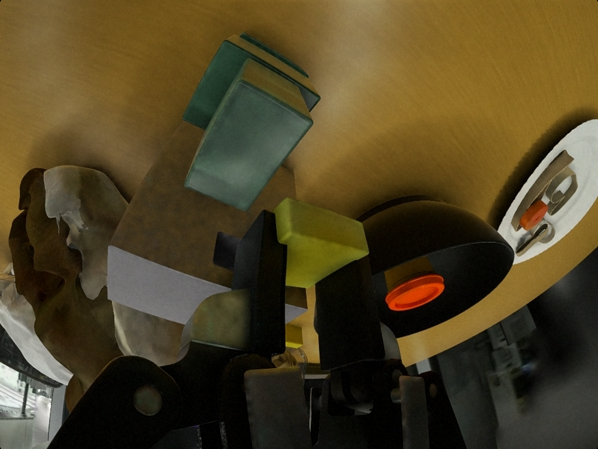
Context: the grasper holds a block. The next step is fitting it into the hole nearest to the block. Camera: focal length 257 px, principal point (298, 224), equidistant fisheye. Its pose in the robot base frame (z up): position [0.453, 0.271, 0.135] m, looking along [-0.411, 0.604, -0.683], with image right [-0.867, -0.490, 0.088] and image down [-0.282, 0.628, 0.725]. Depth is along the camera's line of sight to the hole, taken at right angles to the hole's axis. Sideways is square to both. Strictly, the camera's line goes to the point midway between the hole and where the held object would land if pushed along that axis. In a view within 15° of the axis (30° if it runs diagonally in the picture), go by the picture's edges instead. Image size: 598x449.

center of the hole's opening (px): (254, 260)
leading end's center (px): (275, 270)
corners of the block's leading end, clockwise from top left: (239, 248), (305, 261), (308, 289), (238, 280)
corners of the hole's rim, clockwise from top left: (218, 229), (289, 257), (291, 288), (212, 263)
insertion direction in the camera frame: [-0.58, 0.59, 0.56]
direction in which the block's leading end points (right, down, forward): [-0.54, 0.50, 0.67]
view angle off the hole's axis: 44°
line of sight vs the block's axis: 37°
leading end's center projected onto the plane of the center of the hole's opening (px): (268, 276)

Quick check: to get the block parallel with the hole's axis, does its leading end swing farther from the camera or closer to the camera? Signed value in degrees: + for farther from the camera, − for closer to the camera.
-8

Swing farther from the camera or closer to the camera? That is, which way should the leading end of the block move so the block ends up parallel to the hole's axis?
closer

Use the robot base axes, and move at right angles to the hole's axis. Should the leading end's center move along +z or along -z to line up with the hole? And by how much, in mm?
-z, 5 mm

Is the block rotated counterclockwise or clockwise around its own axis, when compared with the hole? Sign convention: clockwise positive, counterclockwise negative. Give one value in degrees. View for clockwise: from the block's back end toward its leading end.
-7

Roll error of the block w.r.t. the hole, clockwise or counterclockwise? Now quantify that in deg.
counterclockwise, 7°

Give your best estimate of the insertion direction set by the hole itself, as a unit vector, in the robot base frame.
[0.11, 0.99, 0.00]

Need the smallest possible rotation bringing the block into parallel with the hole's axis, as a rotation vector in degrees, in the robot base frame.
[8, -1, -3]

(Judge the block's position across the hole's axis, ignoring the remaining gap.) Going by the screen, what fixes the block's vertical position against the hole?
Bring it higher

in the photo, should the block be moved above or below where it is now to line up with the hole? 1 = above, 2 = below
1

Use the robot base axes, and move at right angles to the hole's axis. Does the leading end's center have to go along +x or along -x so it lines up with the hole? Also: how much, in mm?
+x, 6 mm

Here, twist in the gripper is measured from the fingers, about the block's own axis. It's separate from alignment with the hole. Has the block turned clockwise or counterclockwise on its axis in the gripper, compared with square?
counterclockwise
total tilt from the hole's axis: 9°
